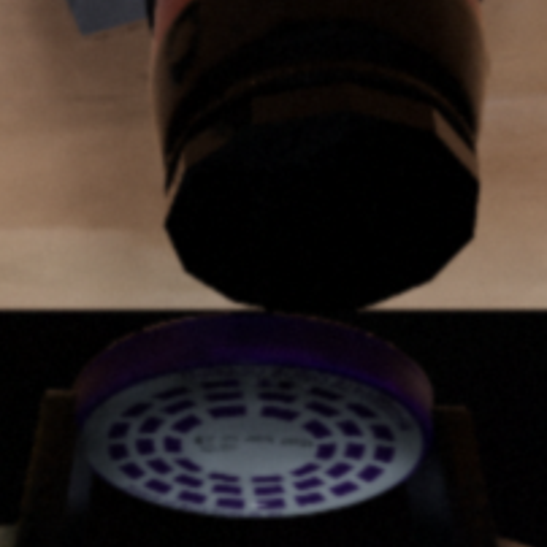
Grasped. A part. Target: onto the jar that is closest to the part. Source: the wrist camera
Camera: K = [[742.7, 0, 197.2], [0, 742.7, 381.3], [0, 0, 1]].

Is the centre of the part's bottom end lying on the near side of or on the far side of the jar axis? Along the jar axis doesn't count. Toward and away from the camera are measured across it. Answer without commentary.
far side

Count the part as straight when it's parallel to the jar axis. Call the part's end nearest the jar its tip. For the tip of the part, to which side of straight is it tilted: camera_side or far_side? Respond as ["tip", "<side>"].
["tip", "far_side"]

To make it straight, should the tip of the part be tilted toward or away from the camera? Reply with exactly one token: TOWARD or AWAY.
TOWARD

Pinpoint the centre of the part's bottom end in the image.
(249, 414)

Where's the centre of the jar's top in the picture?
(318, 231)

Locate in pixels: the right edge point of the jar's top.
(478, 225)

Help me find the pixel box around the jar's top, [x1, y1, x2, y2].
[164, 110, 479, 315]

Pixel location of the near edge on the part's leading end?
(238, 310)

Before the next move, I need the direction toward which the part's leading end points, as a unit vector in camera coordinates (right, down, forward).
[0.04, -0.86, 0.51]

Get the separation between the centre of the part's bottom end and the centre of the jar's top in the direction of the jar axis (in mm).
34 mm

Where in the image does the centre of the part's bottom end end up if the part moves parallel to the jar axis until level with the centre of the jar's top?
(250, 270)

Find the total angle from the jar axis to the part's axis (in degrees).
3.3°
